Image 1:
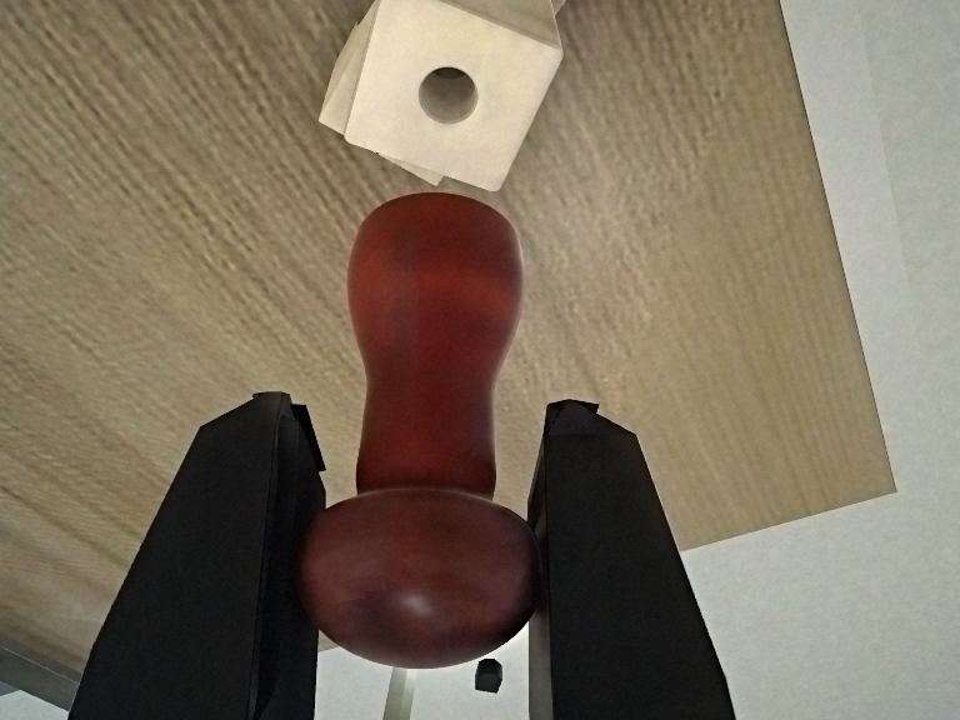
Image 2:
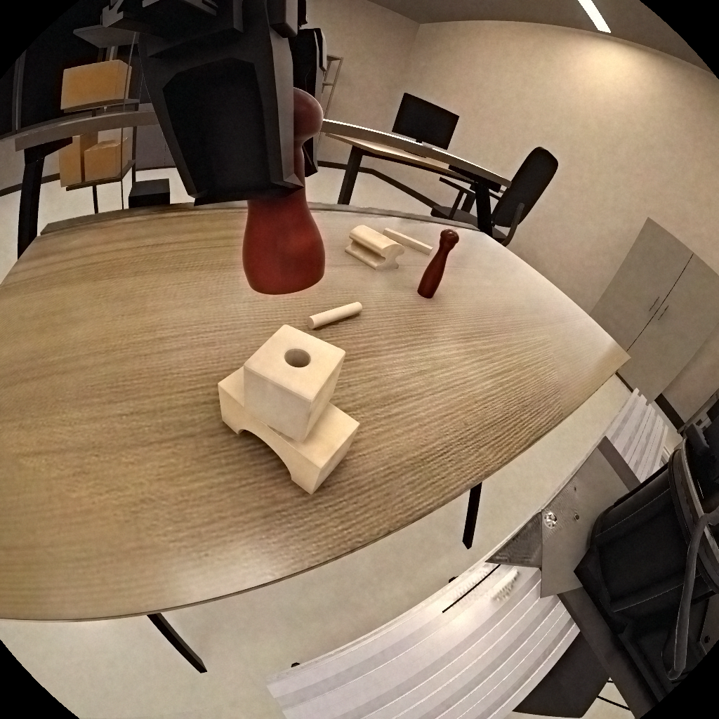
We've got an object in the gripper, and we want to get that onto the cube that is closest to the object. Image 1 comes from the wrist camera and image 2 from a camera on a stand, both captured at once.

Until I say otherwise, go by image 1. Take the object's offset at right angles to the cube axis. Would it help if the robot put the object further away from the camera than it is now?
No
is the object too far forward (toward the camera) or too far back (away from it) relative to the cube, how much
too far back, 7.8 mm
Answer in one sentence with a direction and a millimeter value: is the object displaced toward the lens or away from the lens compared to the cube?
It is displaced 7.8 mm away from the lens.
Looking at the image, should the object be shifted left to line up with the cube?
No
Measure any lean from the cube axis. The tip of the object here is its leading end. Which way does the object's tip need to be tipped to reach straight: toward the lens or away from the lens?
Away from the lens, by 16°.
